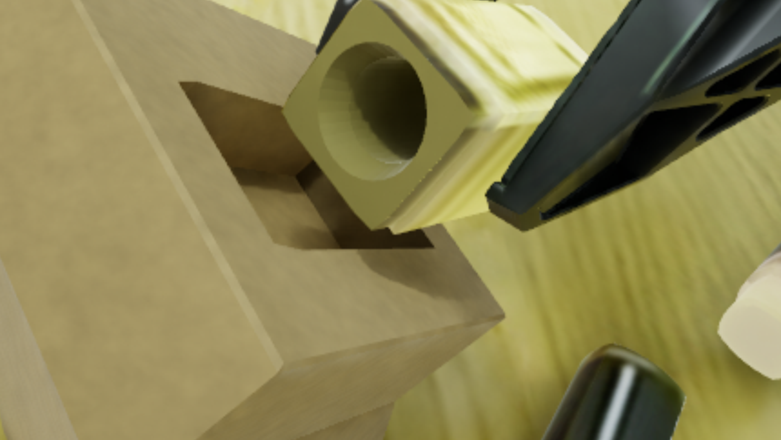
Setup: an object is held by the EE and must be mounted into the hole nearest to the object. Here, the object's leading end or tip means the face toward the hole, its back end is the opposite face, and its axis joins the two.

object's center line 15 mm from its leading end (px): (483, 79)
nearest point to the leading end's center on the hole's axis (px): (369, 130)
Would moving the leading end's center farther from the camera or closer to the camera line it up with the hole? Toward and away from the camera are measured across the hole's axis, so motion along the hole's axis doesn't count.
closer
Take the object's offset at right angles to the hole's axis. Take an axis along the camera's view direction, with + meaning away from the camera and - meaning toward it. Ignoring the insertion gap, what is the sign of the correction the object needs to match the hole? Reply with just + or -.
-
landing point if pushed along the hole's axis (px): (372, 199)
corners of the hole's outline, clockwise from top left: (174, 75), (349, 123), (436, 249), (278, 249)
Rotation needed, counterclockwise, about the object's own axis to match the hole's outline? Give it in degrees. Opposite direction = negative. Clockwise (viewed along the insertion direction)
0
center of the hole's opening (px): (321, 173)
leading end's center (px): (418, 160)
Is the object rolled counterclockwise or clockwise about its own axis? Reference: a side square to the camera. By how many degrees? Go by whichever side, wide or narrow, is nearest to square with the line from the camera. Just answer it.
23° clockwise
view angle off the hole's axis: 69°
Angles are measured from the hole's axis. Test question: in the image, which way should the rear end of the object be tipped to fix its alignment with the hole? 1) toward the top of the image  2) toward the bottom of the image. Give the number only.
2
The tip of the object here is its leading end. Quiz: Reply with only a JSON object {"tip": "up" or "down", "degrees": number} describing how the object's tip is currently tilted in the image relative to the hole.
{"tip": "down", "degrees": 9}
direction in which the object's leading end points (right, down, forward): [-0.52, 0.71, 0.47]
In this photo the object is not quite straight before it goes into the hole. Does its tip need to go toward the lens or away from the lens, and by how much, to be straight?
Toward the lens, 13°
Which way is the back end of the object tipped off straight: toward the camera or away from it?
The back end is tipped toward the camera.
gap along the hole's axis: 8.7 mm
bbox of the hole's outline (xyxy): [174, 75, 436, 249]
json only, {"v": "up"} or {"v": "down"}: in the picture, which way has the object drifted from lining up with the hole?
{"v": "down"}
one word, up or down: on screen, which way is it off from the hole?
down
